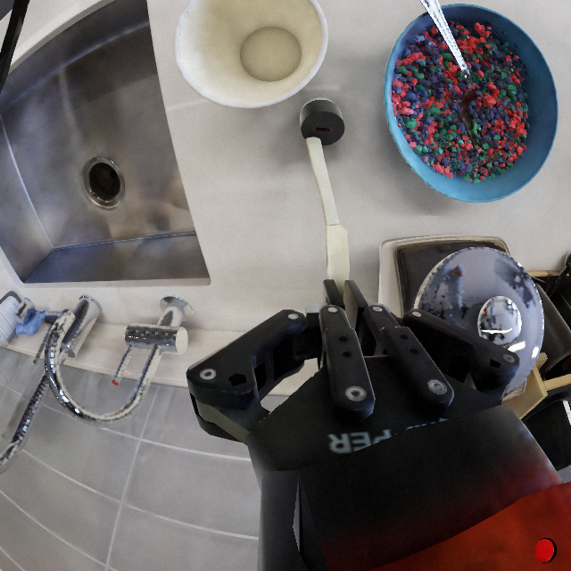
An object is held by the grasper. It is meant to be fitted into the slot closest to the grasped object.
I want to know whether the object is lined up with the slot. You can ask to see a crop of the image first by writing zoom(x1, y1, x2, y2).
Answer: zoom(260, 90, 360, 190)
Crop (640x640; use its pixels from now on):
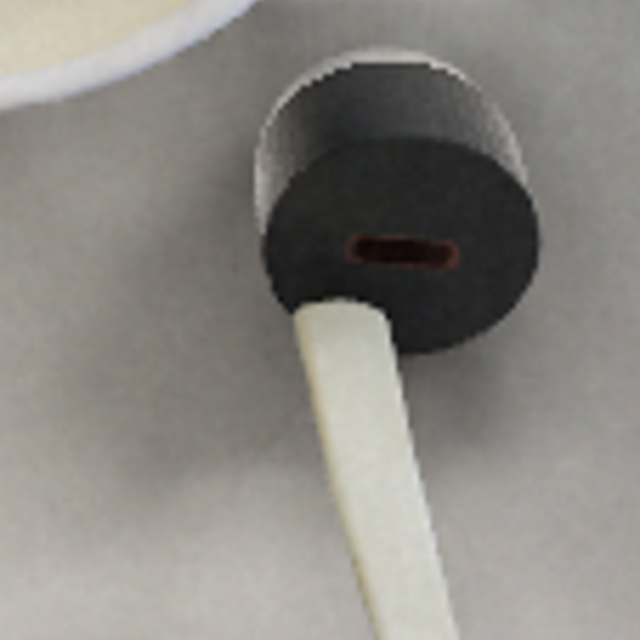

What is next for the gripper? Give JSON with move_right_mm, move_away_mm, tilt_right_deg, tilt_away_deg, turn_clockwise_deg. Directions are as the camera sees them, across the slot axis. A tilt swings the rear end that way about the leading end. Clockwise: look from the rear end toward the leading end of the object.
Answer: {"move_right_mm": 9.4, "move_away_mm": -3.5, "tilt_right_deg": -2, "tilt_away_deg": -9, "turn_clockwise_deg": -2}
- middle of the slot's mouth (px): (402, 251)
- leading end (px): (337, 304)
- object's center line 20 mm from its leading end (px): (357, 417)
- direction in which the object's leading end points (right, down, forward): [-0.07, -0.96, 0.26]
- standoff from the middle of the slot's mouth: 5 mm
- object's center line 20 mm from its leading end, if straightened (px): (349, 399)
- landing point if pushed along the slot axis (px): (334, 282)
